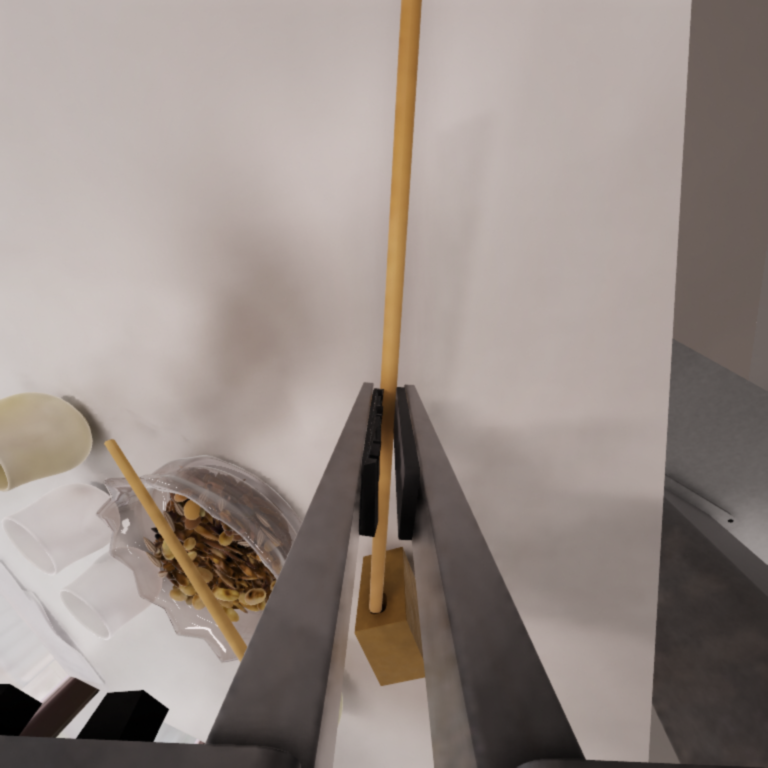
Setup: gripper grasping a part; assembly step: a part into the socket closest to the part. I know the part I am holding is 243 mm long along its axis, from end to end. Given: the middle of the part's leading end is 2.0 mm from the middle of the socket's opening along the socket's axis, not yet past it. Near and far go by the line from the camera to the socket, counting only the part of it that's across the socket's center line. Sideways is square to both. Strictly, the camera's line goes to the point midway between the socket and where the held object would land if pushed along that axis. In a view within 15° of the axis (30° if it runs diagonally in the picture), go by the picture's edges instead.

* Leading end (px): (375, 606)
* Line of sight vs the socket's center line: 40°
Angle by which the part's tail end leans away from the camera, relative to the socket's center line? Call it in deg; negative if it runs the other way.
-16
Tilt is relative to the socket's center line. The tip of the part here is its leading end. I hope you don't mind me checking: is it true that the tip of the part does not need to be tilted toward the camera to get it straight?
No
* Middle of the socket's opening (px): (378, 603)
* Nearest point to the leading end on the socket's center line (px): (376, 600)
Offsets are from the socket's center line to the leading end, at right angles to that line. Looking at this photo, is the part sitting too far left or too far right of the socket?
It's sitting too far left.
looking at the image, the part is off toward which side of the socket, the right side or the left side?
the left side
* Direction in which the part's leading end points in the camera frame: [-0.05, 0.94, 0.34]
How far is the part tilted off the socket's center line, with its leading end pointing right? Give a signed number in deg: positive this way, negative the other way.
-16
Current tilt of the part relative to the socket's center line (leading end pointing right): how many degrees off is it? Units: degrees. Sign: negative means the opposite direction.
-16
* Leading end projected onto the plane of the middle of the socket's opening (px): (376, 608)
